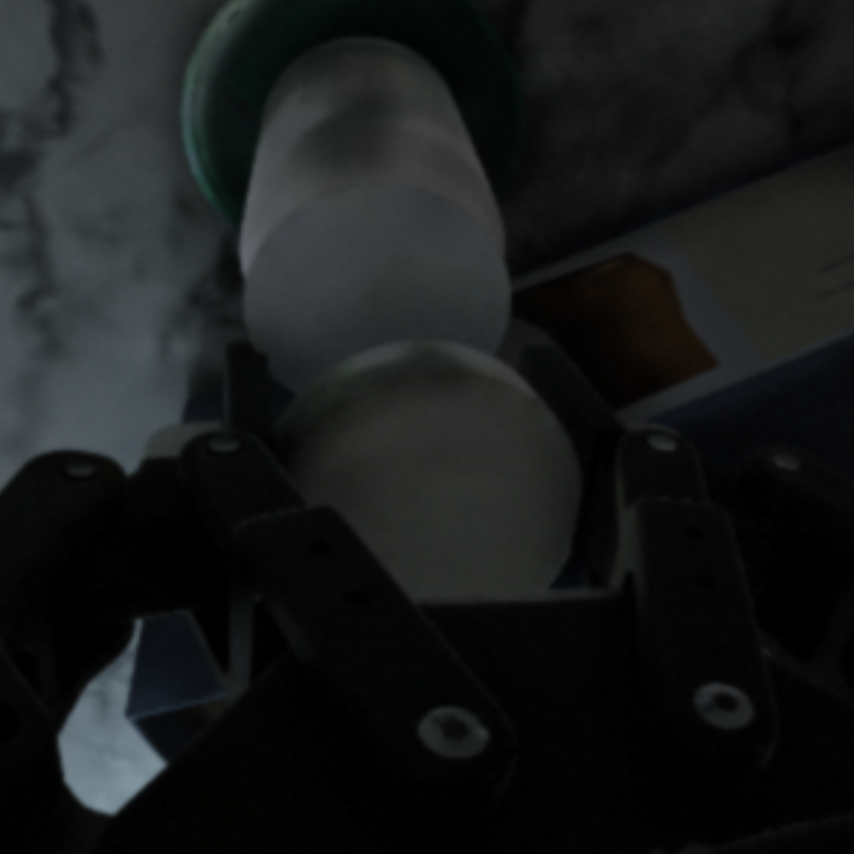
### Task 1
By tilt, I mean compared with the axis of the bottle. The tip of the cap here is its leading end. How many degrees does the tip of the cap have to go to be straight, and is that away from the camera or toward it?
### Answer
12°, toward the camera
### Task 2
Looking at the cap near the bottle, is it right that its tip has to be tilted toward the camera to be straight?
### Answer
Yes
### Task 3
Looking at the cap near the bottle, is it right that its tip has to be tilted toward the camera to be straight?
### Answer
Yes
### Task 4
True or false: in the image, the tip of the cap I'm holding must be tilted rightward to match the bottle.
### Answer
True
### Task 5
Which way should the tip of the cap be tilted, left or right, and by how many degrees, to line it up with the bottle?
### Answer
Right, 8 degrees
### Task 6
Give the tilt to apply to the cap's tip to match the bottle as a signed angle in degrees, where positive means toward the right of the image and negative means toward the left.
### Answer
+8°
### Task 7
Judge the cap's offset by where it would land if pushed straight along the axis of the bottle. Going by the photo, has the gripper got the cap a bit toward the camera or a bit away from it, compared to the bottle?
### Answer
A bit away from the camera, 23.8 mm.
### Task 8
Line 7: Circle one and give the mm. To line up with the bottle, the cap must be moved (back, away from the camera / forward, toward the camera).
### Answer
Forward, toward the camera, 23.8 mm
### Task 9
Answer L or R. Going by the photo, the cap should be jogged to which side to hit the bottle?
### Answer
L
